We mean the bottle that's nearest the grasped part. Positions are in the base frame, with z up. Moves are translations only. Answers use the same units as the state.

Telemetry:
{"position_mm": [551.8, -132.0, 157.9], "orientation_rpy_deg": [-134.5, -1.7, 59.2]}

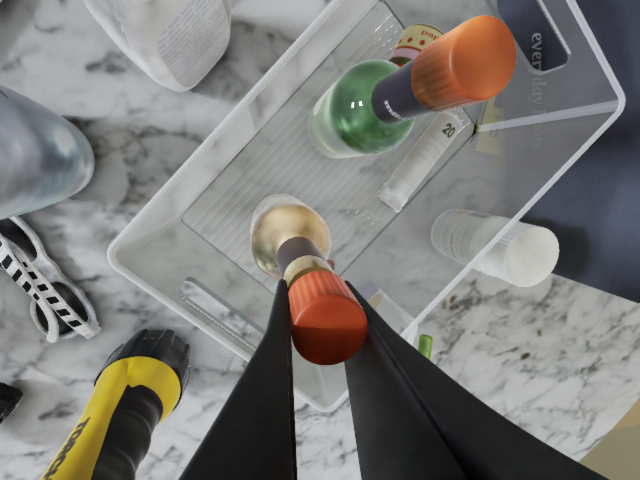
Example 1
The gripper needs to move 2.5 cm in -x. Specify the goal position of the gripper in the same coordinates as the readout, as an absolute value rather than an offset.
[526.8, -132.0, 157.9]
